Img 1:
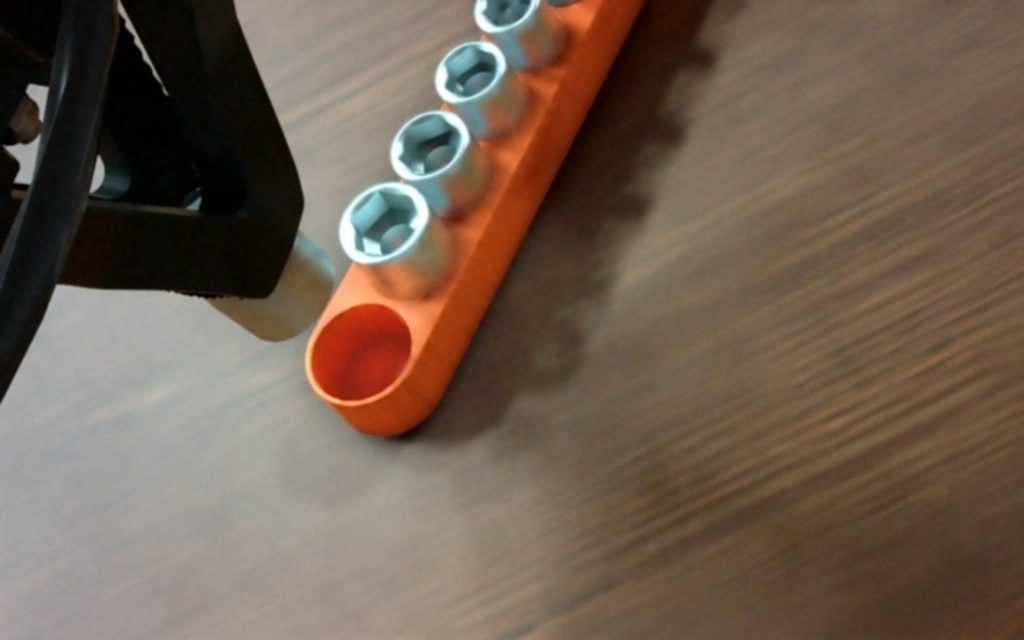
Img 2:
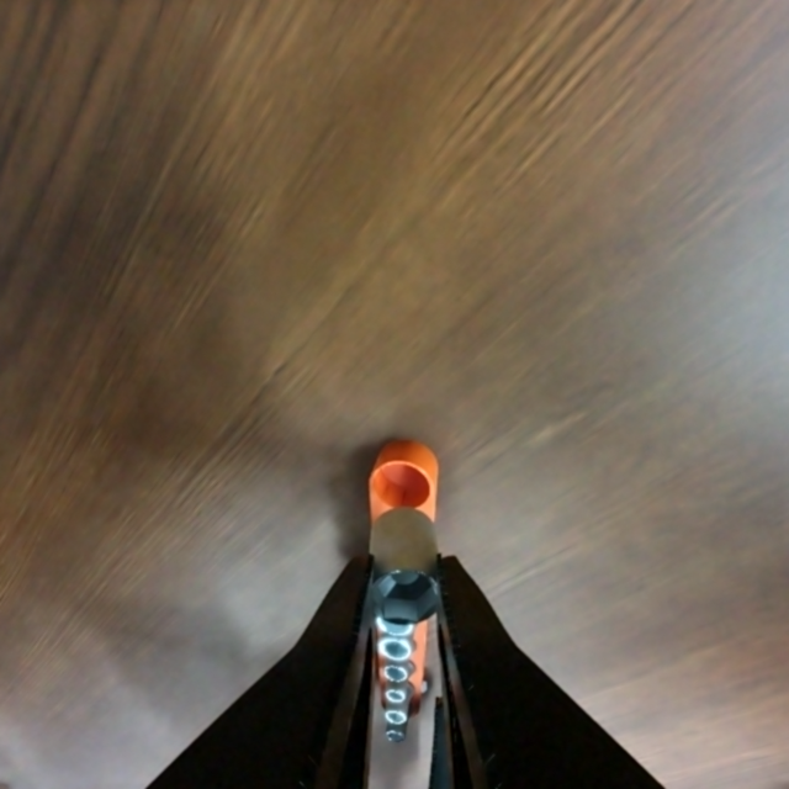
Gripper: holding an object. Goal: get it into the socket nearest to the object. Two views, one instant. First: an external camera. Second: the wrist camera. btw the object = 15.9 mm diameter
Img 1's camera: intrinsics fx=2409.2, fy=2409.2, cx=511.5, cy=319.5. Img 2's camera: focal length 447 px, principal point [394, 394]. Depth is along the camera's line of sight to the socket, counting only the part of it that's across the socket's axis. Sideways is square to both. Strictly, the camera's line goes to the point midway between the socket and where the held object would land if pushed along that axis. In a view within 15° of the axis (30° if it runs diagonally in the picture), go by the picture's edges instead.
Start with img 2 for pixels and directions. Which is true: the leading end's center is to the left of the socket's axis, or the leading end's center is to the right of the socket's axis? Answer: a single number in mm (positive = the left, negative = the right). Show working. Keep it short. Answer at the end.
Leading end at [403, 532], socket at [401, 487]
Gap along the axis ≈ 17.7 mm
Pushed straight in, it lands at [413, 487]
Its miss has a component of 11.7 px to the right
Scale that way ≈ 3.57 px/mm
Offset = 11.7 / 3.57 = 3.3 mm
Answer: -3.3

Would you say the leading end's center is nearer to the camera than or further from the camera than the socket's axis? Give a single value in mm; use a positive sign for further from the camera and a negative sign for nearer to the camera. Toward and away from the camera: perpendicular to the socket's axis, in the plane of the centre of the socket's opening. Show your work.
Img 2: leading end at [403, 532], socket at [401, 487]
Img 1: leading end at [291, 293], socket at [360, 351]
Let g be the gap along the axis, d the offset away from img 2's camera, and s the offset to the right in img 2
s ≈ 3.3 mm
In img 2 it looks 10.3 mm out along the axis: 0.64 g + 0.77 d - 0.02 s = 10.3
In img 1 it looks -1.9 mm across the axis (right is positive): 0.97 d - 0.24 s = -1.9
Solving: g = 17.6 mm, d = -1.1 mm
Answer: -1.1

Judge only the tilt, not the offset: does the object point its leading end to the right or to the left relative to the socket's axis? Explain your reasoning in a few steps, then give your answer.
Leading end at [403, 532]
20 mm back along its center line: [405, 596]
If it were straight, that would be at [387, 601]
The difference has a component of 16.0 px to the right
At about 4.92 px/mm, that's 16.0 / 4.92 = 3.3 mm
Its back end leans asin(3.3 / 20) = 9° that way, so its leading end points to the left
Answer: left

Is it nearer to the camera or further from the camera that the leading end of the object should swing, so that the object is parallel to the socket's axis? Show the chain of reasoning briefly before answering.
Leading end at [403, 532]
20 mm back along its center line: [405, 596]
If it were straight, that would be at [387, 601]
The difference has a component of 8.1 px nearer to the camera
At about 3.28 px/mm, that's 8.1 / 3.28 = 2.5 mm
Its back end leans asin(2.5 / 20) = 7° that way, so its leading end points further from the camera
Answer: nearer

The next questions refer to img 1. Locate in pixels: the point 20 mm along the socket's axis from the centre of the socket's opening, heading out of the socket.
[305, 289]

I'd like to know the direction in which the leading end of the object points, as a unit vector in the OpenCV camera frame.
[0.52, 0.41, 0.74]

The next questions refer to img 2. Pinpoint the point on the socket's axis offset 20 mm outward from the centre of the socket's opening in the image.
[387, 538]

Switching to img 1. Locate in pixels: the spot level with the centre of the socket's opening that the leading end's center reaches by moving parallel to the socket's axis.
[340, 348]
